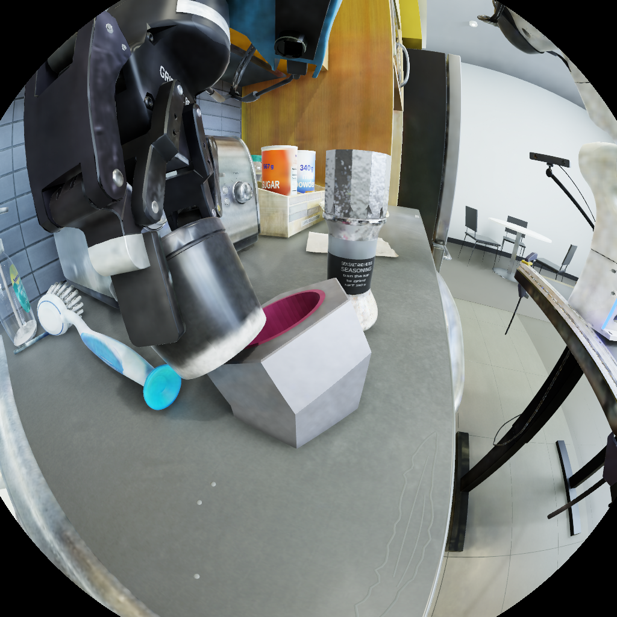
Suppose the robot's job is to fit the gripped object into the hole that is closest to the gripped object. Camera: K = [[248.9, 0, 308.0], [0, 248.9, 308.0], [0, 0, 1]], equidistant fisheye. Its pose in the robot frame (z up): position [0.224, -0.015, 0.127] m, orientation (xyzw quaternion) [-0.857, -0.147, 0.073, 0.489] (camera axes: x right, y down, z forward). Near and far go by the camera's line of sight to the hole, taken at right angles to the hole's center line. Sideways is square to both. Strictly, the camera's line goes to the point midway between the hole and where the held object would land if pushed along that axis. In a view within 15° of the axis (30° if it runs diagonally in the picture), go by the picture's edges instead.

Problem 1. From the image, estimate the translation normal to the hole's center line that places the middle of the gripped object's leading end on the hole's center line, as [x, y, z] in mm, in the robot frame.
[7.1, 35.5, 2.8]
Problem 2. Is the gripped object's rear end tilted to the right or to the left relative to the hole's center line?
Left
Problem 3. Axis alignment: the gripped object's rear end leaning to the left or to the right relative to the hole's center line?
Left
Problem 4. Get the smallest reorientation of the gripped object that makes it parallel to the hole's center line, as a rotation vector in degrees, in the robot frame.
[-1, 3, -1]
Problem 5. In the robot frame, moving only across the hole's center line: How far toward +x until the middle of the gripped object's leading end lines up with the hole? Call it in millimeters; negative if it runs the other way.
7
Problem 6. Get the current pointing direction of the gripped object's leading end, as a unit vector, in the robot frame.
[0.50, 0.00, -0.86]
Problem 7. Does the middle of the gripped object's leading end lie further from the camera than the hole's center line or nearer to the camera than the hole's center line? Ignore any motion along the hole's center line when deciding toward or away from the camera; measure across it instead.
Nearer
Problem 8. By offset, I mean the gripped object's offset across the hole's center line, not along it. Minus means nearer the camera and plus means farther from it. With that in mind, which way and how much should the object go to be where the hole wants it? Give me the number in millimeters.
+20 mm
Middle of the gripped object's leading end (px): (222, 345)
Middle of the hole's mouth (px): (273, 316)
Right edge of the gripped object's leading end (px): (266, 317)
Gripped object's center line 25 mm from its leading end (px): (193, 301)
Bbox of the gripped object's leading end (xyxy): [180, 315, 267, 380]
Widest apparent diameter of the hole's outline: 102 px
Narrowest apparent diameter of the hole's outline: 29 px
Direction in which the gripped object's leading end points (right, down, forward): [0.46, 0.83, 0.30]
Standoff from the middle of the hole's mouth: 6 mm
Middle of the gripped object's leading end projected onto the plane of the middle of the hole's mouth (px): (228, 355)
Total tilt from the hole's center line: 3°
